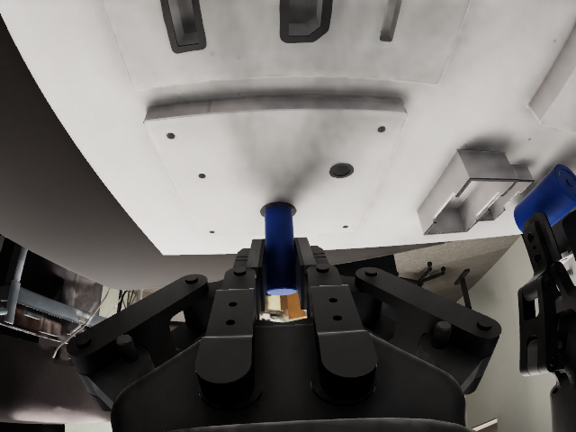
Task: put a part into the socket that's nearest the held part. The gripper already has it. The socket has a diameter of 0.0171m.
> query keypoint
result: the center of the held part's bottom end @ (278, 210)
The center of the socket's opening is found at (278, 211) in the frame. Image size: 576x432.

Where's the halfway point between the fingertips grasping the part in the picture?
(280, 260)
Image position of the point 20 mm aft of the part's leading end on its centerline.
(279, 241)
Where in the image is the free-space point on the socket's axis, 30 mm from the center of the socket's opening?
(280, 258)
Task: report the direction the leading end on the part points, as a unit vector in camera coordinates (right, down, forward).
[-0.05, -0.88, 0.47]
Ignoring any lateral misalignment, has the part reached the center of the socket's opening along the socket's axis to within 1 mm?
yes
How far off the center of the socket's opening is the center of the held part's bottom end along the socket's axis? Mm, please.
0.4 mm
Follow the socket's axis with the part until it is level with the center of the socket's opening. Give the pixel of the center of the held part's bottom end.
(278, 209)
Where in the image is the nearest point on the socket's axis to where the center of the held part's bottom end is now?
(278, 212)
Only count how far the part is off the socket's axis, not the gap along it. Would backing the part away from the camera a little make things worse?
No
